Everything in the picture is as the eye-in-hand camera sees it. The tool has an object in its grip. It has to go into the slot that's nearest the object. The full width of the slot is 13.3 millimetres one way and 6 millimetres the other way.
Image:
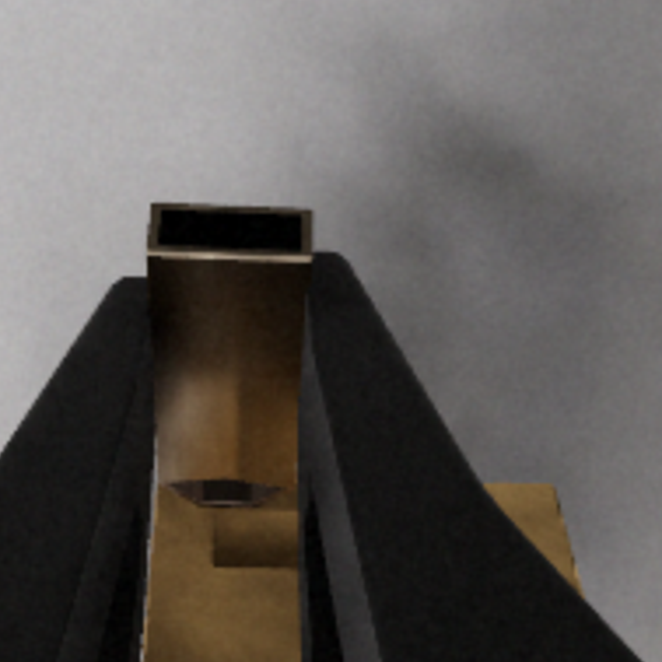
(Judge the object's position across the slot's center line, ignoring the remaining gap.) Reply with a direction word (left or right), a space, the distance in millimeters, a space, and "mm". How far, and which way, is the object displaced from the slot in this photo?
left 5.6 mm
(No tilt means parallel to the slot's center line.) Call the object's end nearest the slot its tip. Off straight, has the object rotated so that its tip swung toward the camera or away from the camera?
Away from the camera
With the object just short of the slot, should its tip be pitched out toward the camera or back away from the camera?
Out toward the camera
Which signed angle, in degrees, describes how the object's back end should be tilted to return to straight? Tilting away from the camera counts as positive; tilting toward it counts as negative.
+19°
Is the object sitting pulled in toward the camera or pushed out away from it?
Pushed out away from the camera, 3.2 mm.
